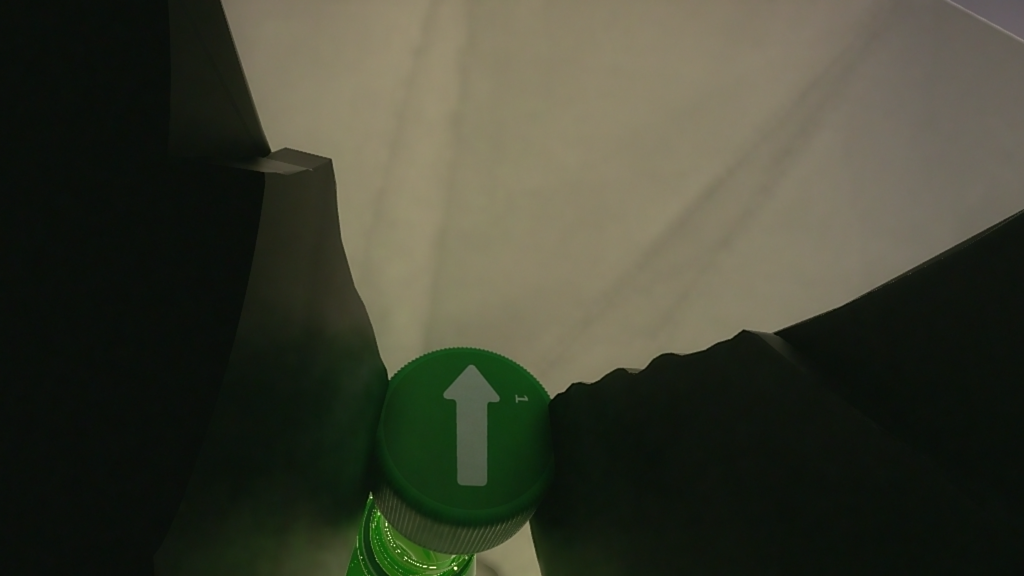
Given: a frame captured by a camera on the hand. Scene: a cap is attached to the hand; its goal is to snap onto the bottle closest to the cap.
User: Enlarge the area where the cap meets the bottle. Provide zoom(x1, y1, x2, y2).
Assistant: zoom(200, 246, 530, 576)
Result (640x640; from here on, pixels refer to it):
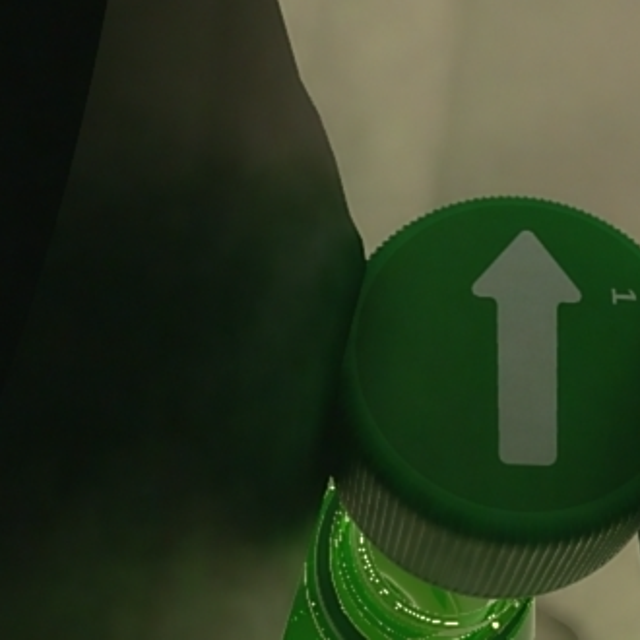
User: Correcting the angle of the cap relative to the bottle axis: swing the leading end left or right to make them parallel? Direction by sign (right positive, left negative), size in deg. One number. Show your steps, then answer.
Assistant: Leading end at x=503, y=411
10 mm back along its center line: x=521, y=355
If it were straight, that would be at x=537, y=363
The difference has a component of 15.4 px left
At about 12.18 px/mm, that's 15.4 / 12.18 = 1.3 mm
Its rear end leans asin(1.3 / 10) = 7° that way, so its leading end points right
So: -7
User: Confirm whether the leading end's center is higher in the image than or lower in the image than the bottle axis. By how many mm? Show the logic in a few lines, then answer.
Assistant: Leading end at x=503, y=411, bottle at x=454, y=517
Gap along the axis ≈ 46.1 mm
Pushed straight on, it lands at x=400, y=556
Its miss has a component of 44.6 px down in the image
Scale that way ≈ 8.67 px/mm
Offset = 44.6 / 8.67 = 5.1 mm
So: Lower, 5.1 mm
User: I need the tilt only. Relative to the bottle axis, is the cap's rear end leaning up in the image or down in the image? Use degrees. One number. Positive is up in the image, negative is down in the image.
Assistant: +3
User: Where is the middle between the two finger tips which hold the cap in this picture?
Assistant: x=520, y=271
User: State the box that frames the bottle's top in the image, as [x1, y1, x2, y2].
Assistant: [355, 421, 546, 628]
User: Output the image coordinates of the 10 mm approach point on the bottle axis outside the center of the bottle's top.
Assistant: x=473, y=492
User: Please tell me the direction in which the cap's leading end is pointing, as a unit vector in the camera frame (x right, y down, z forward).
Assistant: [-0.23, 0.69, 0.68]
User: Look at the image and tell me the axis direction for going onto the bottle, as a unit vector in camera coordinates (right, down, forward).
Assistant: [-0.35, 0.63, 0.69]
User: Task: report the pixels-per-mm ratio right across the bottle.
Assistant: 7.7
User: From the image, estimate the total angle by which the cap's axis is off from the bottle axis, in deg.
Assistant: 8°
